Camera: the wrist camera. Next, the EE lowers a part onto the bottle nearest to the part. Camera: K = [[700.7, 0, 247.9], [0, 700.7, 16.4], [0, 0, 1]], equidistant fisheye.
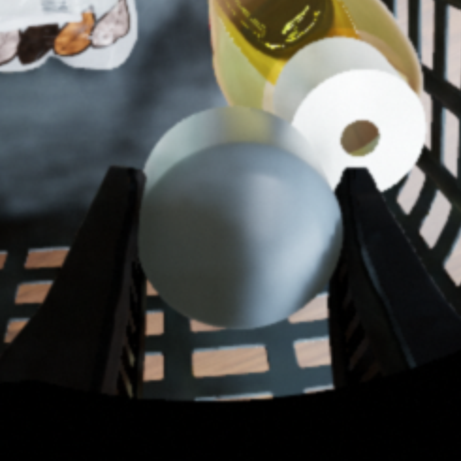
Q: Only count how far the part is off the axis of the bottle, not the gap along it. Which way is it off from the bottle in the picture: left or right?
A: Left
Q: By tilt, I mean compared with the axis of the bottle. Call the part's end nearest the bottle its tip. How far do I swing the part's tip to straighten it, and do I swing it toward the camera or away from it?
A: 5°, toward the camera
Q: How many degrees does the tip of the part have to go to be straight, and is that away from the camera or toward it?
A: 5°, toward the camera
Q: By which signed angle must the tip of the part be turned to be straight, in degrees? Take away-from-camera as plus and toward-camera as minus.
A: -5°
